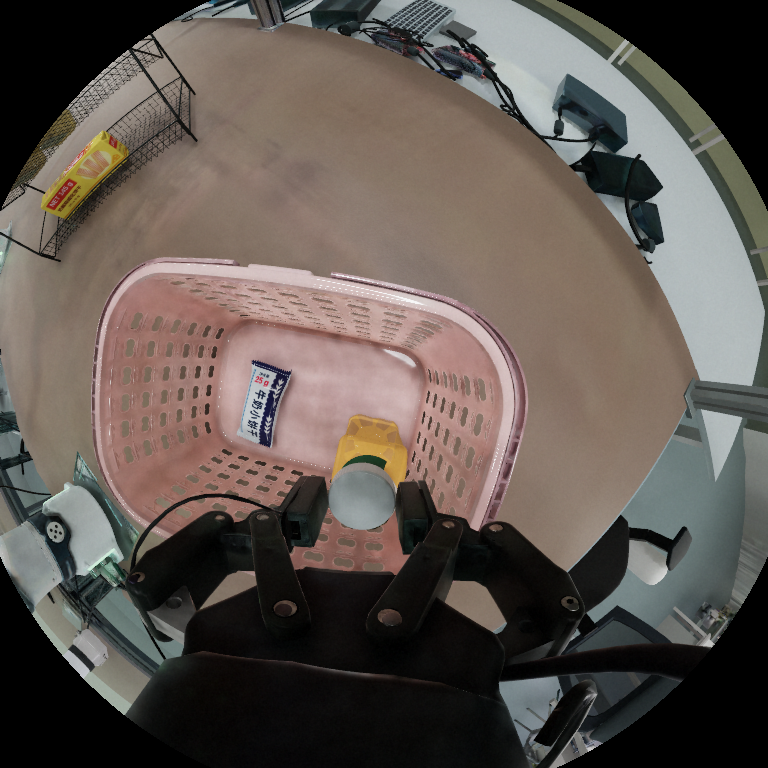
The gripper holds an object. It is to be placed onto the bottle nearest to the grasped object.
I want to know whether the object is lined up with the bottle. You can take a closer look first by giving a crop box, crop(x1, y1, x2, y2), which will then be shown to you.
crop(270, 420, 430, 580)
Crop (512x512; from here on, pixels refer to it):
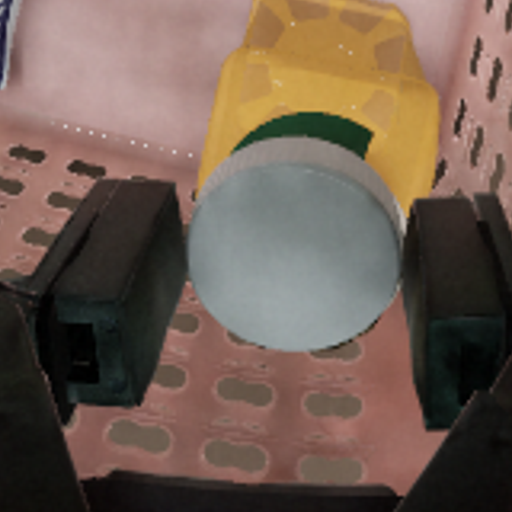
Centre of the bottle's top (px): x=307, y=282
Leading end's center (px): x=296, y=233
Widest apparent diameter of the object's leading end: 209 px
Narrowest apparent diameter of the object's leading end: 185 px
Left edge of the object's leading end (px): x=192, y=222
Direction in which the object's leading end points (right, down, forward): [-0.02, -0.05, 1.00]
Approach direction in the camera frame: [-0.02, -0.08, 1.00]
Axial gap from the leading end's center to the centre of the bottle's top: 3 mm
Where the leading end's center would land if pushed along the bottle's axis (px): x=296, y=226
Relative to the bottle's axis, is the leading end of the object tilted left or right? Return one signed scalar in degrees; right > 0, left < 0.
1
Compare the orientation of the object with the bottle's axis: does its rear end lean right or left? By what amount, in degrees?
Left, 1°
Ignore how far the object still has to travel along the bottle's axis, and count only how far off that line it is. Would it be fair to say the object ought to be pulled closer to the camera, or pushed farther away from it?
pushed
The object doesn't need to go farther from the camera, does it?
Yes, it does.
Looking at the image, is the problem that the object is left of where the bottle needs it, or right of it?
It's left of it.
